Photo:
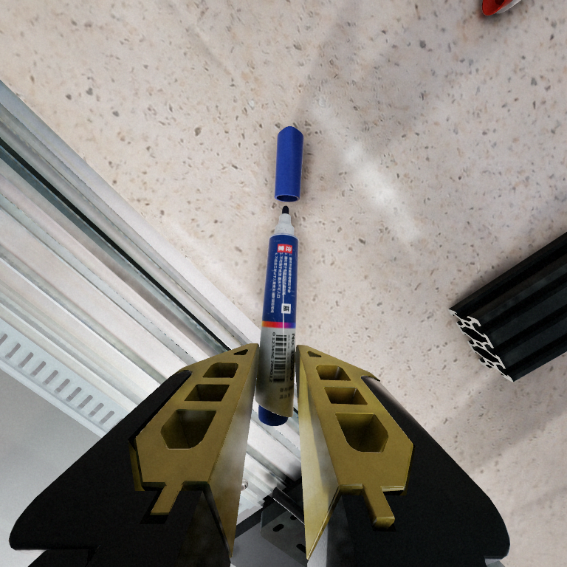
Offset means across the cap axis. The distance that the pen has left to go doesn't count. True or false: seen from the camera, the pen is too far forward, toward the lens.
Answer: False
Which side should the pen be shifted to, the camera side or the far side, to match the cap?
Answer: The camera side, 6.4 mm.
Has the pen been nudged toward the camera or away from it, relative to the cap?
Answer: Away from it
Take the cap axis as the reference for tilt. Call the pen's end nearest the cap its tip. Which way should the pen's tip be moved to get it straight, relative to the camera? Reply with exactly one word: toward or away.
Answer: toward
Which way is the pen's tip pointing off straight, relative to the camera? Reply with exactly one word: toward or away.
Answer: away
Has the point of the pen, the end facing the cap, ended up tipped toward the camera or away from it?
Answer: Away from it
